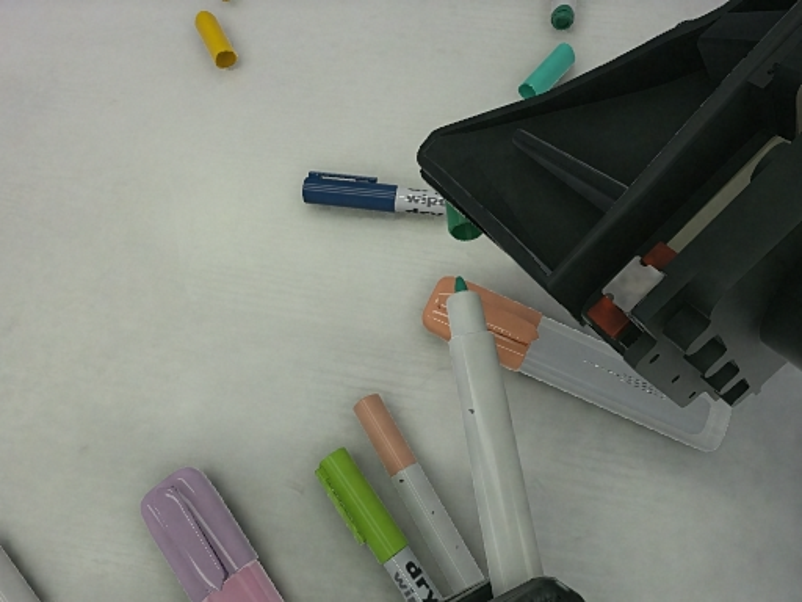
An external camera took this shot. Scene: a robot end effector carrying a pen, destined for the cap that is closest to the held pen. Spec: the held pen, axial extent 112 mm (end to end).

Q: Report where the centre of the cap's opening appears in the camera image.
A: (467, 231)
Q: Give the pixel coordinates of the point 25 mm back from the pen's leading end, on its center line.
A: (475, 364)
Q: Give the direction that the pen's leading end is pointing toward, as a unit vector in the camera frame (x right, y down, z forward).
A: [-0.14, -0.92, 0.37]
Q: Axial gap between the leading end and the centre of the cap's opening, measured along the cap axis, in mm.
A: 19.4 mm
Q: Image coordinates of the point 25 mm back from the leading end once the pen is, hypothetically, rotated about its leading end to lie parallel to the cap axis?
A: (468, 363)
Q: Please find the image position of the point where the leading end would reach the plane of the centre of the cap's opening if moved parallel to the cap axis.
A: (452, 215)
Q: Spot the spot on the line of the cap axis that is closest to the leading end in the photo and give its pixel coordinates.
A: (474, 289)
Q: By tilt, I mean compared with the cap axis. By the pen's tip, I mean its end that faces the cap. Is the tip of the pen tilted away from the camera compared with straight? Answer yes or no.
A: no
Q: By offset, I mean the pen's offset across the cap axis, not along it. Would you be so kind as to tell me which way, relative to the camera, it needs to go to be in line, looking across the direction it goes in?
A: Away from the camera
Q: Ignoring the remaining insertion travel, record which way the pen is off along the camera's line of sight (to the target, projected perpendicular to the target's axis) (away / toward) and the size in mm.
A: Toward, 9.8 mm
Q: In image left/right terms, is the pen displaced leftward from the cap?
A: Yes
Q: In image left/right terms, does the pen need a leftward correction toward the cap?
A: No
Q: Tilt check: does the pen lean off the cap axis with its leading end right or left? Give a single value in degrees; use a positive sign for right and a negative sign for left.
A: -4
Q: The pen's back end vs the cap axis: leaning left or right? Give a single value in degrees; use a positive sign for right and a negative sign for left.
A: 4
